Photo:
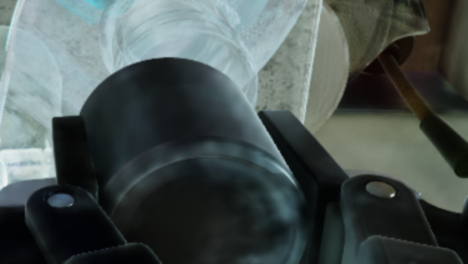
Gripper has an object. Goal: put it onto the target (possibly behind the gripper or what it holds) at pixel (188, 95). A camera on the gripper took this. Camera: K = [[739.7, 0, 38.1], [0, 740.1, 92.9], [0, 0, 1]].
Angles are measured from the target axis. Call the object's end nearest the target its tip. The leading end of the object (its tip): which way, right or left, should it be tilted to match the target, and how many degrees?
Right, 4°
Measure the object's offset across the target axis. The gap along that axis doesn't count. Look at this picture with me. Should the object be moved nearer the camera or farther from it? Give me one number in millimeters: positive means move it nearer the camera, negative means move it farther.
+2.5 mm
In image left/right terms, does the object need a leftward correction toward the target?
No
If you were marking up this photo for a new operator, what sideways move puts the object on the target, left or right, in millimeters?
Right, 8.4 mm
